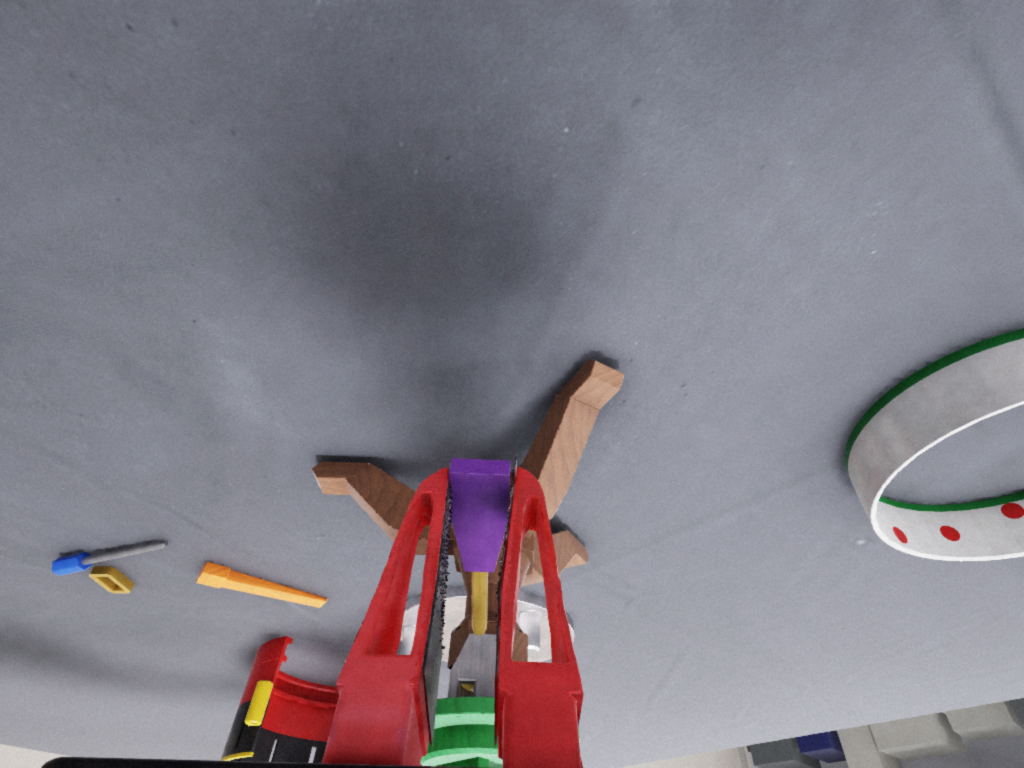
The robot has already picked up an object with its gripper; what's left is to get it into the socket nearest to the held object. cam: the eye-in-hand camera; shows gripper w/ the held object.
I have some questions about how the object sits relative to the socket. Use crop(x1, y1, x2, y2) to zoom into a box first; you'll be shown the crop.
crop(420, 560, 610, 750)
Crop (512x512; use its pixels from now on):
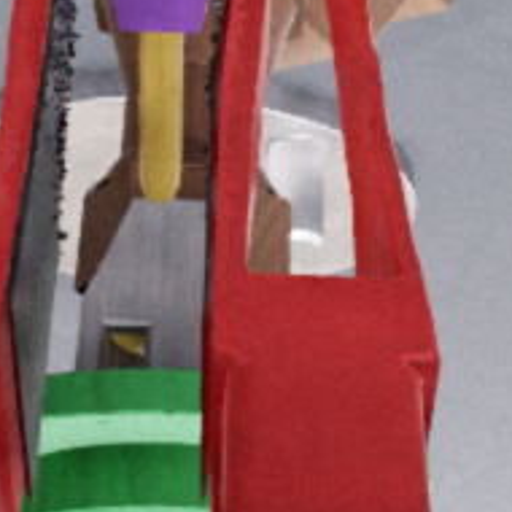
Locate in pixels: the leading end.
(160, 188)
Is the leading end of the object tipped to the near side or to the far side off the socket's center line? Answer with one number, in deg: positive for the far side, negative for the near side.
-10.8
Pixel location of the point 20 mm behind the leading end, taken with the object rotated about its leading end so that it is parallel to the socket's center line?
(154, 119)
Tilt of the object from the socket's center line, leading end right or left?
left
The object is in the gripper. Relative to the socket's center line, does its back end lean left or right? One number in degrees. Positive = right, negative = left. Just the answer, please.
+3.7
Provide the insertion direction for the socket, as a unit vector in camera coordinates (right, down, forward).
[0.00, 0.71, 0.71]
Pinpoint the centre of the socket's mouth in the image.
(124, 347)
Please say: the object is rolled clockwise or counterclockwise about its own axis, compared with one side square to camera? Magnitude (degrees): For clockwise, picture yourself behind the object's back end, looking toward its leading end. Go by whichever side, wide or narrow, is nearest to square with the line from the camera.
3.9° clockwise
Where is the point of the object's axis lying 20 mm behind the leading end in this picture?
(161, 88)
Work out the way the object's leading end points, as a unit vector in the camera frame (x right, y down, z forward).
[-0.03, 0.83, 0.56]
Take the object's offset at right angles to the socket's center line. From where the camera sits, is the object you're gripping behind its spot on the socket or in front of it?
Behind
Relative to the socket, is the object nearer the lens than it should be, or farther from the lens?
Farther
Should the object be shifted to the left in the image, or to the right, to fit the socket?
It should be shifted to the left.
